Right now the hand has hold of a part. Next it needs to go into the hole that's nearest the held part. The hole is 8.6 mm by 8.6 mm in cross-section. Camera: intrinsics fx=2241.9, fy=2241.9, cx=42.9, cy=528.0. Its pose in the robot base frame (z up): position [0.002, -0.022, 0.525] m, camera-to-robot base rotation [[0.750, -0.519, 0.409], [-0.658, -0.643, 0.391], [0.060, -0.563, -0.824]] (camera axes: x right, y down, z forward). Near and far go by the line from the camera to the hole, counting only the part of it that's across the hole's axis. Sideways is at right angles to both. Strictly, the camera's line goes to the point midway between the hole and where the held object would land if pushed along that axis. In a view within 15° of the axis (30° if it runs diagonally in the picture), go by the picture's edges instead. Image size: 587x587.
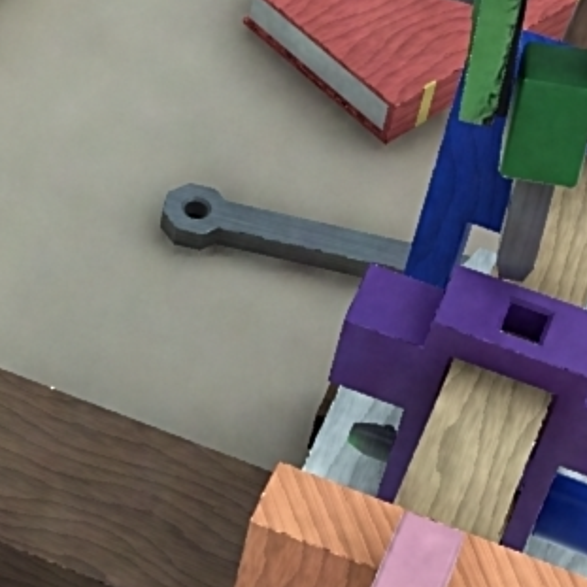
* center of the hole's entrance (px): (525, 320)
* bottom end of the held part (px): (511, 274)
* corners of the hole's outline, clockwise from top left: (510, 297), (552, 312), (540, 343), (497, 328)
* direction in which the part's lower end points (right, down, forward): [-0.05, 0.72, 0.69]
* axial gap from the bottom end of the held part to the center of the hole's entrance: 3.6 mm
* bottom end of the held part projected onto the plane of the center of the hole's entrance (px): (507, 285)
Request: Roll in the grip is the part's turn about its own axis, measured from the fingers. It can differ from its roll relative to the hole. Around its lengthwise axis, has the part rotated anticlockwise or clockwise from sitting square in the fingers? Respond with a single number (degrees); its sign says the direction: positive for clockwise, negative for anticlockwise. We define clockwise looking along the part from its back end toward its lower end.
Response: -5
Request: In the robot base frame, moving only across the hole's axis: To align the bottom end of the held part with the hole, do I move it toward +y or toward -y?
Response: -y
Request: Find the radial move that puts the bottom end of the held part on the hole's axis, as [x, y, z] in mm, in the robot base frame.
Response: [-4.4, -8.9, 0.0]
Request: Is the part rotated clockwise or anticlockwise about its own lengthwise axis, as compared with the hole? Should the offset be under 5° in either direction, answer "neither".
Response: anticlockwise
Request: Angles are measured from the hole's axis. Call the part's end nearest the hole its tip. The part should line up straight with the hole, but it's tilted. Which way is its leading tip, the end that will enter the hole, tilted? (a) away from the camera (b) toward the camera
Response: b
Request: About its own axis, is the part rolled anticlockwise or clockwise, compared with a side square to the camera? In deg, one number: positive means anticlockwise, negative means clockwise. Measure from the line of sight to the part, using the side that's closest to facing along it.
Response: 5
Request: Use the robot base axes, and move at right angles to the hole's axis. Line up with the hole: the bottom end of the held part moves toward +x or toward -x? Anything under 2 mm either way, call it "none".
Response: -x
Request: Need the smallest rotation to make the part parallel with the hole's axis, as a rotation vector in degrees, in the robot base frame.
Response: [9, -7, 0]
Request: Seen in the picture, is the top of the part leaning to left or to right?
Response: left
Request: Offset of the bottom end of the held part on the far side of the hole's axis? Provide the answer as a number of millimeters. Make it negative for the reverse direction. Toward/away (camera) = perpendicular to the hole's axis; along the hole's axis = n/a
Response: 8.0
